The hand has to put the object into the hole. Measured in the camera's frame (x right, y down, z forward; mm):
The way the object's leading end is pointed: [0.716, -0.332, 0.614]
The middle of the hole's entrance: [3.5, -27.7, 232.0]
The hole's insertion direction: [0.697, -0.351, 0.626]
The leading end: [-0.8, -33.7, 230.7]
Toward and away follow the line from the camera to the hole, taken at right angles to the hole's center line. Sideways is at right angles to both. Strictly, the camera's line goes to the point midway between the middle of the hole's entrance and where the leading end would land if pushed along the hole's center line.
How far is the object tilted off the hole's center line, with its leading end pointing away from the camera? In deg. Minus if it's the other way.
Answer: -1.0
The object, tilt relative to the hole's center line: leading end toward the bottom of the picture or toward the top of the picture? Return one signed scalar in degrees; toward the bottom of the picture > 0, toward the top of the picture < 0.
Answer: 1.3
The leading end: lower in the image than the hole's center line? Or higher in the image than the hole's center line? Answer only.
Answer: higher
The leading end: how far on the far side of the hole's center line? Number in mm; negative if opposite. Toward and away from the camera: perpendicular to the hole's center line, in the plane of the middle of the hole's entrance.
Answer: 1
